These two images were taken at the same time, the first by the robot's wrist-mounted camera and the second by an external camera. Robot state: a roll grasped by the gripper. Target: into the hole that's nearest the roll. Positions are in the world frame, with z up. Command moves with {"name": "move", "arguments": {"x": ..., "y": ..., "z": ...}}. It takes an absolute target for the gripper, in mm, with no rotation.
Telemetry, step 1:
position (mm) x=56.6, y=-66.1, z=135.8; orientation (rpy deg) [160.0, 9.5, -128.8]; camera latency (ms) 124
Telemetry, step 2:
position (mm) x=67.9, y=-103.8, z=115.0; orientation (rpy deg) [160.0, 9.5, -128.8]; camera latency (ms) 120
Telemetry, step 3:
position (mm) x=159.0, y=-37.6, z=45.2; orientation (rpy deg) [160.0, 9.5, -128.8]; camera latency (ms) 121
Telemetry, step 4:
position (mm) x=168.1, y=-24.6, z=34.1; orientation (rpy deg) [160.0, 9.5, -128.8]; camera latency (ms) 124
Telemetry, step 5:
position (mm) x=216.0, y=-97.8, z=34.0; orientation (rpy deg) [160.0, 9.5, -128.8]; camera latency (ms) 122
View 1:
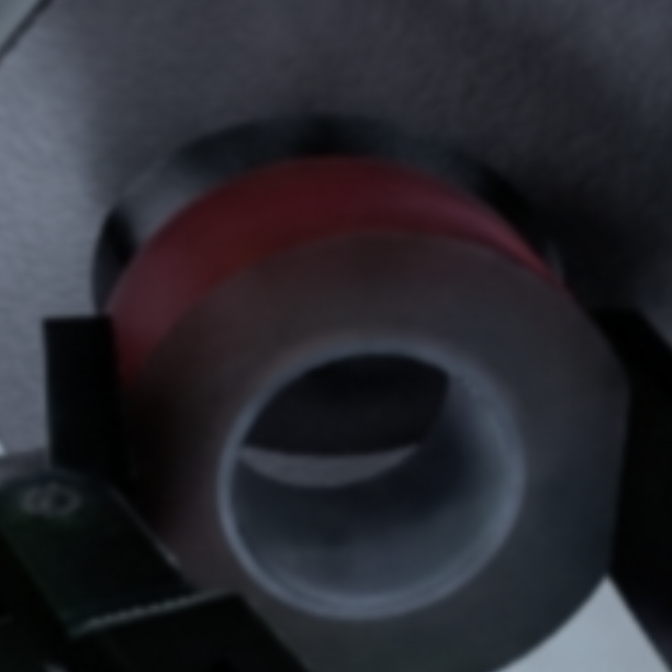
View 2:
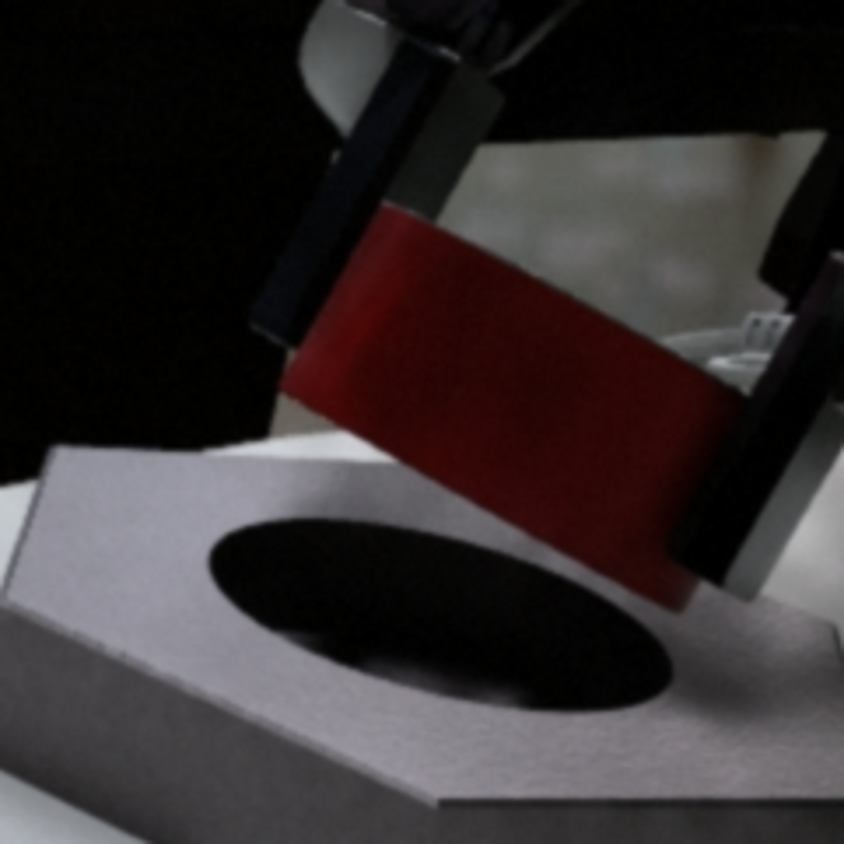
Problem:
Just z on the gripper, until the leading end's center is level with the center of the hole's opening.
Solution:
{"name": "move", "arguments": {"x": 216.0, "y": -97.8, "z": 20.6}}
